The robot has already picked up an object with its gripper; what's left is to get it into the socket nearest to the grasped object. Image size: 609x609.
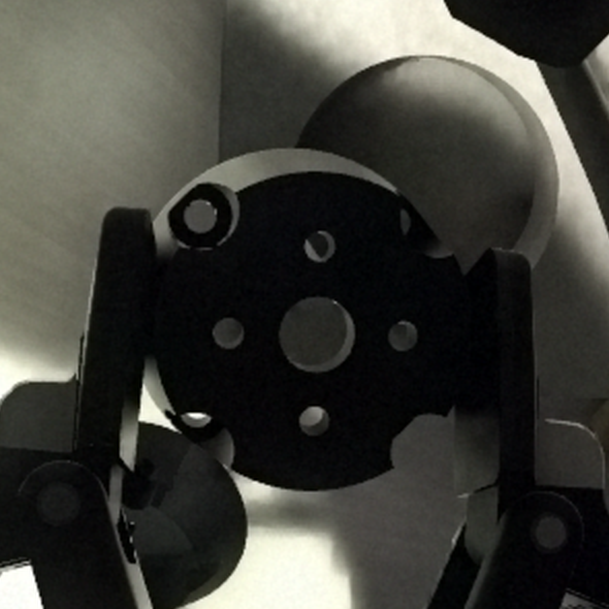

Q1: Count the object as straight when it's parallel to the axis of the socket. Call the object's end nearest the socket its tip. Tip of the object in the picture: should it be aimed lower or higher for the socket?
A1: higher
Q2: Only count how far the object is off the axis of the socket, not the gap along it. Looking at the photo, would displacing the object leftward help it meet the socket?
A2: No
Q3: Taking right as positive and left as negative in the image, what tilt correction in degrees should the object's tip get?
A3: 8°
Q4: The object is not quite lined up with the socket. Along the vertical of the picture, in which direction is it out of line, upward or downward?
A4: Downward
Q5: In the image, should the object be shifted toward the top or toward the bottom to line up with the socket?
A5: Toward the top
